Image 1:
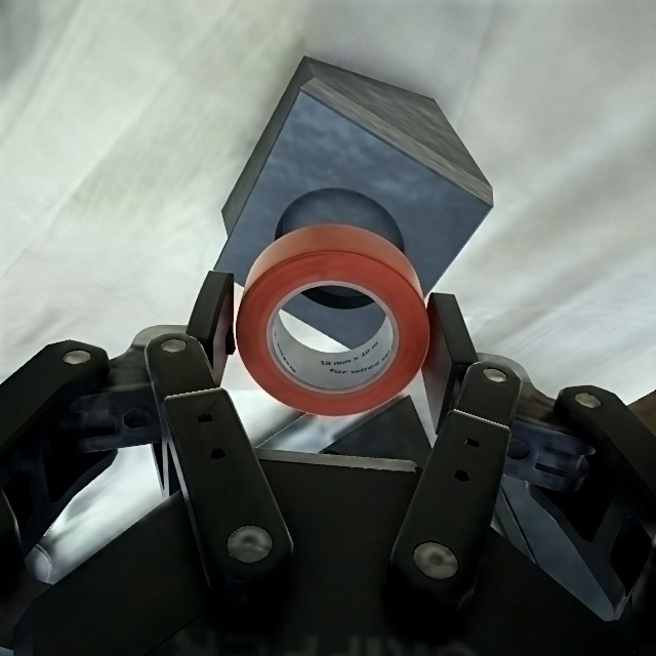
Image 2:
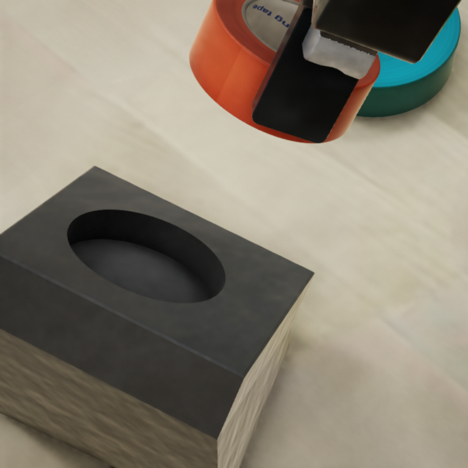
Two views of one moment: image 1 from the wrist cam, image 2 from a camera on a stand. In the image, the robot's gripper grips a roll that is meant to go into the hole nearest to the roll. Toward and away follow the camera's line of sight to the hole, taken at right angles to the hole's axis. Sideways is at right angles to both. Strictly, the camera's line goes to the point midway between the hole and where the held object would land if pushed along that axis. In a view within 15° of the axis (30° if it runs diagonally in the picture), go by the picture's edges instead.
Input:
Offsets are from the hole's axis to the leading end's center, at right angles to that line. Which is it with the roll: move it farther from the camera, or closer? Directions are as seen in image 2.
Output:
Move it farther from the camera, 7.6 mm.

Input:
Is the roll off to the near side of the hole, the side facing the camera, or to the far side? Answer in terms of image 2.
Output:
near

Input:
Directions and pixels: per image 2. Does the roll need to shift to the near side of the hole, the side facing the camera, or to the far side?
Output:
far

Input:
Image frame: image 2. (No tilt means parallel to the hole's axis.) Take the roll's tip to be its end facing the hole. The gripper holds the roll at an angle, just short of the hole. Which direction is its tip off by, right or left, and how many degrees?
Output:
Left, 4 degrees

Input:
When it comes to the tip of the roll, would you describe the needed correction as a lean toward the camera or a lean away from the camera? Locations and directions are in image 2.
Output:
Toward

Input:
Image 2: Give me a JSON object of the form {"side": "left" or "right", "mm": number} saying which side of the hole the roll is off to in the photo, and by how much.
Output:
{"side": "right", "mm": 16.7}

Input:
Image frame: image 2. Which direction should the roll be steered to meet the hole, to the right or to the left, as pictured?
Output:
It should be steered to the left.

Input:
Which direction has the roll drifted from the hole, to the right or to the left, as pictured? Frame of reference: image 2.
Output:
It has drifted to the right.
